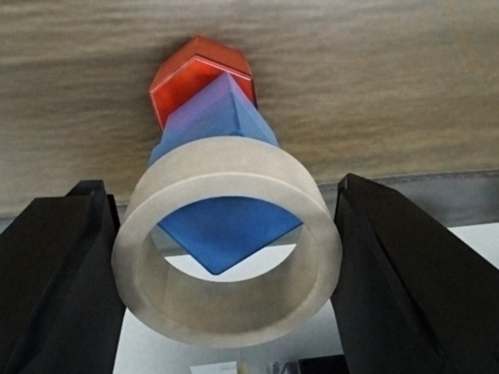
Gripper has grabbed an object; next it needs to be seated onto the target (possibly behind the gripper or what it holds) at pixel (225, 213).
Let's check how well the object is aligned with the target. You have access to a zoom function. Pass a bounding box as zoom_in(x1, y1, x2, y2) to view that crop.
zoom_in(120, 70, 390, 340)
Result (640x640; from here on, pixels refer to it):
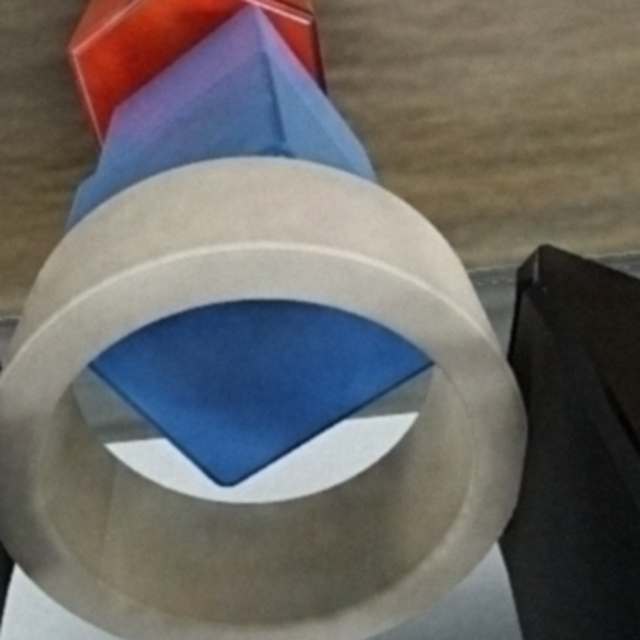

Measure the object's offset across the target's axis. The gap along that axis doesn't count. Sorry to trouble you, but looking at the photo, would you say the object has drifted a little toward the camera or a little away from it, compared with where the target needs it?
toward

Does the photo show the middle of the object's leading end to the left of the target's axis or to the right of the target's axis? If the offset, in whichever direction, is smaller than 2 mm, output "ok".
ok

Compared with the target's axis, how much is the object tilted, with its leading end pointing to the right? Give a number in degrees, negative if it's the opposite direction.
1

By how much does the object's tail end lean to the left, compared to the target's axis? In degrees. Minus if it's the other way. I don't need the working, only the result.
1
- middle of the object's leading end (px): (255, 366)
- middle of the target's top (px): (250, 340)
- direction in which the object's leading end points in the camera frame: [-0.08, -0.50, 0.86]
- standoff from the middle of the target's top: 7 mm
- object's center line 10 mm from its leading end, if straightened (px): (261, 440)
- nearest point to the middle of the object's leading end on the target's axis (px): (253, 386)
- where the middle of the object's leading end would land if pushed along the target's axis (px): (251, 321)
